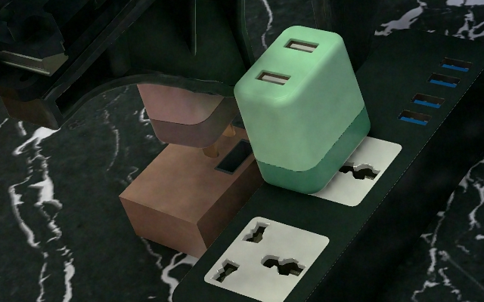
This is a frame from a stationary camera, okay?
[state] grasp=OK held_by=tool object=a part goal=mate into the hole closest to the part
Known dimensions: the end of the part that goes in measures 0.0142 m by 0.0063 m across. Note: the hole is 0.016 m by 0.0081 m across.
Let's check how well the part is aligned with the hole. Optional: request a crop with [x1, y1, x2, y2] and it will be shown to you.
[160, 80, 270, 190]
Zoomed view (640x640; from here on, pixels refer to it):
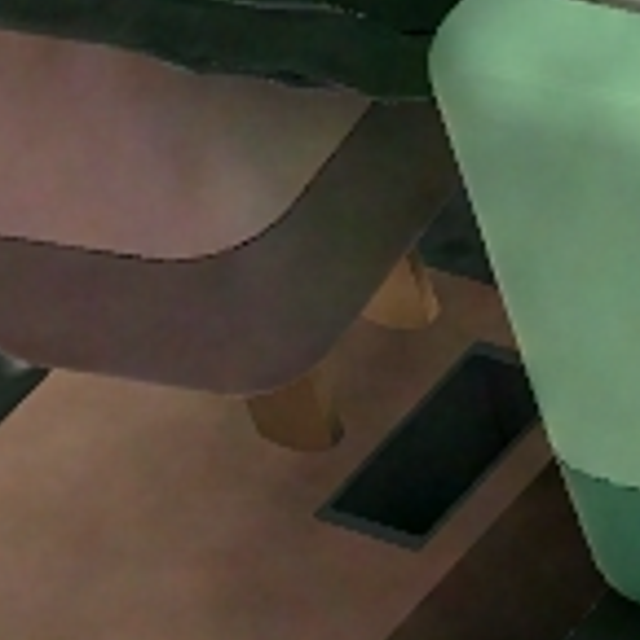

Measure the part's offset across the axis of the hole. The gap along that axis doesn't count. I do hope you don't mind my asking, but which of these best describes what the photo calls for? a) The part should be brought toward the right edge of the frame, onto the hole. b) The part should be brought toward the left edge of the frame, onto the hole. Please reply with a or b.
a

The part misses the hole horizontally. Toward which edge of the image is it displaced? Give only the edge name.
left

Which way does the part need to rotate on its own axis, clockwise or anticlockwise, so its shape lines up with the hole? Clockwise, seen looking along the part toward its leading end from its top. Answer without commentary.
clockwise

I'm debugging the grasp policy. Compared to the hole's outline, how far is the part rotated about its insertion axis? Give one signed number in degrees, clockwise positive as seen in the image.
-8°

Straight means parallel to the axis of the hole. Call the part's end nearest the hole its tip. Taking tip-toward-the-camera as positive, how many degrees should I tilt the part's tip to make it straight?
-2 degrees

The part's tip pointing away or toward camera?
toward

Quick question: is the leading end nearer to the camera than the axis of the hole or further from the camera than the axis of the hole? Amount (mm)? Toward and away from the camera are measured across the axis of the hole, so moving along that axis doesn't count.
5.9 mm further

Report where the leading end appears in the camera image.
[353, 383]

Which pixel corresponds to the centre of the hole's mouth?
[448, 444]

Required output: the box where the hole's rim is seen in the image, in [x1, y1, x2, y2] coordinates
[328, 352, 567, 538]

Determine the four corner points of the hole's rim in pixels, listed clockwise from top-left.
[473, 352], [567, 381], [422, 538], [328, 507]

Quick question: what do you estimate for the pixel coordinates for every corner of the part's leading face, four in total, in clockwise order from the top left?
[366, 308], [445, 321], [339, 459], [260, 446]

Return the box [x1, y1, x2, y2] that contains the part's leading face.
[260, 308, 445, 459]

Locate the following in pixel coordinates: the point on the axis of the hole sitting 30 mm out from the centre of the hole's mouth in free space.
[318, 102]

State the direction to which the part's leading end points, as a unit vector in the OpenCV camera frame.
[0.27, 0.75, 0.60]

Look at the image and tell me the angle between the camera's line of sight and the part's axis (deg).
53

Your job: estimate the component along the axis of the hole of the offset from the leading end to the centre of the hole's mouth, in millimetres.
3.0

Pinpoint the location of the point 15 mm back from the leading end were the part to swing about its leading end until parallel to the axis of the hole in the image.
[288, 215]

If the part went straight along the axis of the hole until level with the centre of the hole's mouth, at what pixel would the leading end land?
[366, 416]

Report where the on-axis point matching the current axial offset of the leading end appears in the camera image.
[435, 411]
